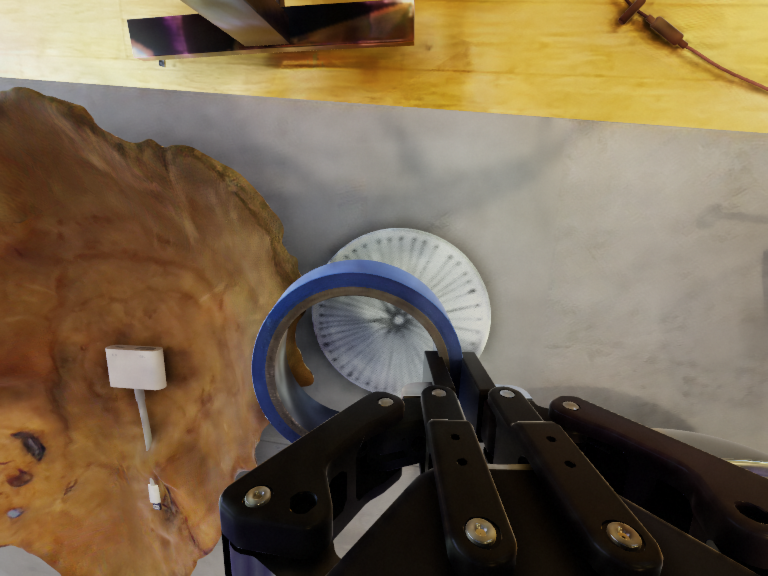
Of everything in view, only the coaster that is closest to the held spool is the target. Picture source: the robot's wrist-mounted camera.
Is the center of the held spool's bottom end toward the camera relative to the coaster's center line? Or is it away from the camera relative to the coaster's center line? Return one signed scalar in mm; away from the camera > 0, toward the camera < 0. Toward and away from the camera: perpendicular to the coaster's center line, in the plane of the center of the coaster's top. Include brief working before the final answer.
Leading end at [359, 351], coaster at [398, 319]
Gap along the axis ≈ 33.4 mm
Pushed straight on, it lands at [370, 326]
Its miss has a component of 15.0 px away from the camera
Scale that way ≈ 1.58 px/mm
Offset = 15.0 / 1.58 = 9.5 mm
Answer: 9.5

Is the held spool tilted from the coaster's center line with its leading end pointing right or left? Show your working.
Leading end at [359, 351]
20 mm back along its center line: [357, 372]
If it were straight, that would be at [351, 371]
The difference has a component of 5.6 px right
At about 2.23 px/mm, that's 5.6 / 2.23 = 2.5 mm
Its tail end leans asin(2.5 / 20) = 7° that way, so its leading end points left
Answer: Left

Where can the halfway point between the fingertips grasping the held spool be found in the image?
[447, 371]

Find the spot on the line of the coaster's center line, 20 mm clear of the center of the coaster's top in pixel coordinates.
[395, 333]

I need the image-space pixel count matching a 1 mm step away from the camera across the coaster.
1.6

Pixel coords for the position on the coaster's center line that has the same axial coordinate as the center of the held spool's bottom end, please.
[392, 344]
